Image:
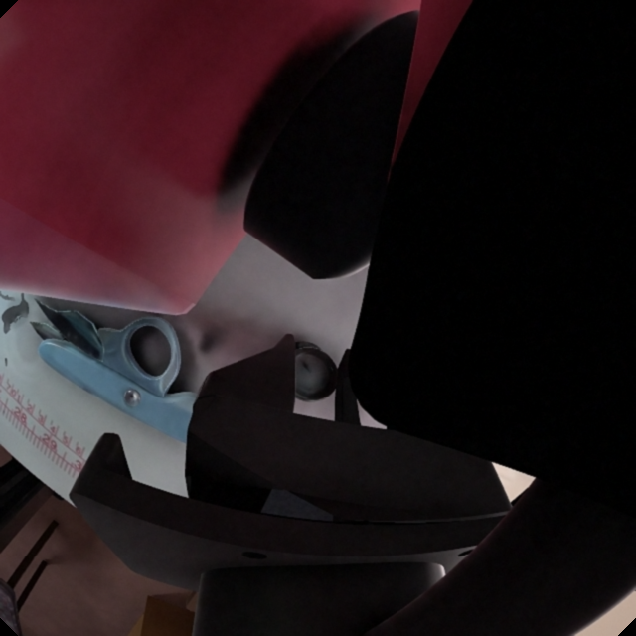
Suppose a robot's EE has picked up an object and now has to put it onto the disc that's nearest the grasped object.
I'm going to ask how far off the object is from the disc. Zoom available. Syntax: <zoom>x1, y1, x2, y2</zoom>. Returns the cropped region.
<zoom>270, 320, 370, 420</zoom>
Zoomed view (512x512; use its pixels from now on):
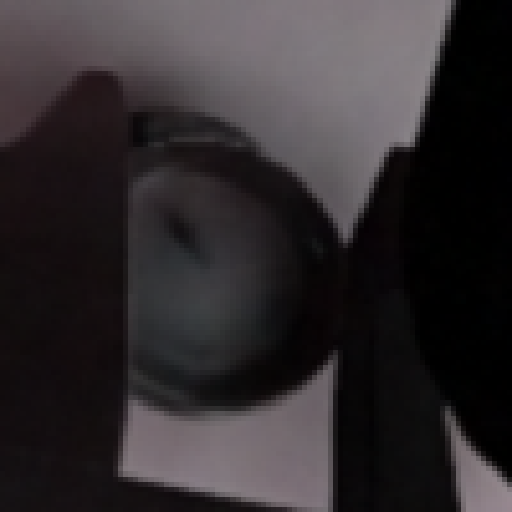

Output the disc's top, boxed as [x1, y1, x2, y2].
[24, 112, 304, 394]

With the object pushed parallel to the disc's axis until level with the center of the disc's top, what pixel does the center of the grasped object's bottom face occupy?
(164, 255)

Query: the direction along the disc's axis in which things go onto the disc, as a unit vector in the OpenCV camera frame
[-0.28, 0.01, 0.96]

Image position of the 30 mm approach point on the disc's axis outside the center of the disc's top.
(251, 309)

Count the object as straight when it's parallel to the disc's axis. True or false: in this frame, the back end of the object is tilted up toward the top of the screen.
True

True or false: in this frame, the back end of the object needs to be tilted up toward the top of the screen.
False

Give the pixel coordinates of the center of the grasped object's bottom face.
(204, 281)

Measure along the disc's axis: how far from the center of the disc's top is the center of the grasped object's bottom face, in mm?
15.6 mm

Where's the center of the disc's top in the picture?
(167, 255)

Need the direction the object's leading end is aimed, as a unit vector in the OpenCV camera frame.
[-0.26, 0.48, 0.84]

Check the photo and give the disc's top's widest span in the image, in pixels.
288

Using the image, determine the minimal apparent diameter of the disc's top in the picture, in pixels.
276
